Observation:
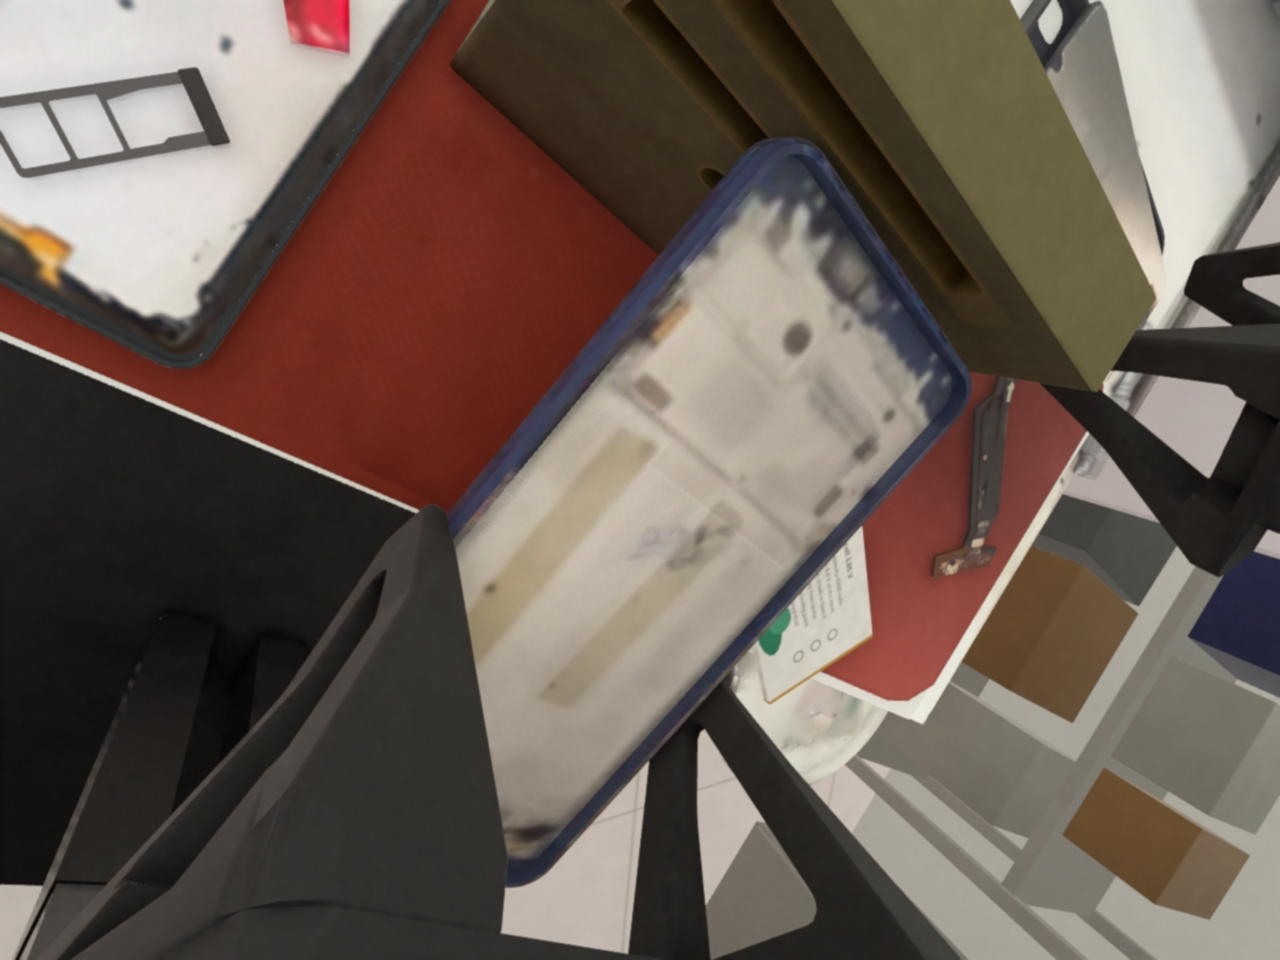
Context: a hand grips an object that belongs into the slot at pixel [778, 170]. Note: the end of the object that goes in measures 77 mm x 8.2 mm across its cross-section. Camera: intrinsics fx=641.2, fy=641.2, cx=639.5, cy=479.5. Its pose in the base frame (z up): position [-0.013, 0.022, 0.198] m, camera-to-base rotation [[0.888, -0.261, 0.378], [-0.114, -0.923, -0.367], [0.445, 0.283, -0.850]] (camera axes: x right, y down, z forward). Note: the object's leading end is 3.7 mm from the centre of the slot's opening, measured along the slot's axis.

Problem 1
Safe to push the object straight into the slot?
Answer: No. Tilt the object's back end 9° to the right and 5° nearer to the camera, pivoting on its leading end. Move the object 30 mm to the left and 3 mm nearer to the camera. Then guide it straight in.

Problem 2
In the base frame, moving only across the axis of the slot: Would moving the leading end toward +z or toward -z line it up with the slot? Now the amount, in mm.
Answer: -z, 14 mm

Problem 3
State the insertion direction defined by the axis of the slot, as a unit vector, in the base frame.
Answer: [0.69, 0.72, 0.00]

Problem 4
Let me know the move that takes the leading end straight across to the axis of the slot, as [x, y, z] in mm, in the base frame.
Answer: [-18.9, 18.1, -14.3]

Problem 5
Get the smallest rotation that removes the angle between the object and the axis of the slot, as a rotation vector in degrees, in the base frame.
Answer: [-6, 6, 4]

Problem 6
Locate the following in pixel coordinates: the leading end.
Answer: (894, 271)

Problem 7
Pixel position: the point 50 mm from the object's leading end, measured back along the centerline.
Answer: (726, 465)

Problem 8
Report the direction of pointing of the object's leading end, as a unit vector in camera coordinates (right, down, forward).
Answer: [0.65, -0.76, -0.10]

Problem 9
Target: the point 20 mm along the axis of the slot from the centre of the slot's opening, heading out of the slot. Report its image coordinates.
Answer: (723, 258)

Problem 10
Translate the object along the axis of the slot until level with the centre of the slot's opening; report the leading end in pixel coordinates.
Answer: (905, 255)
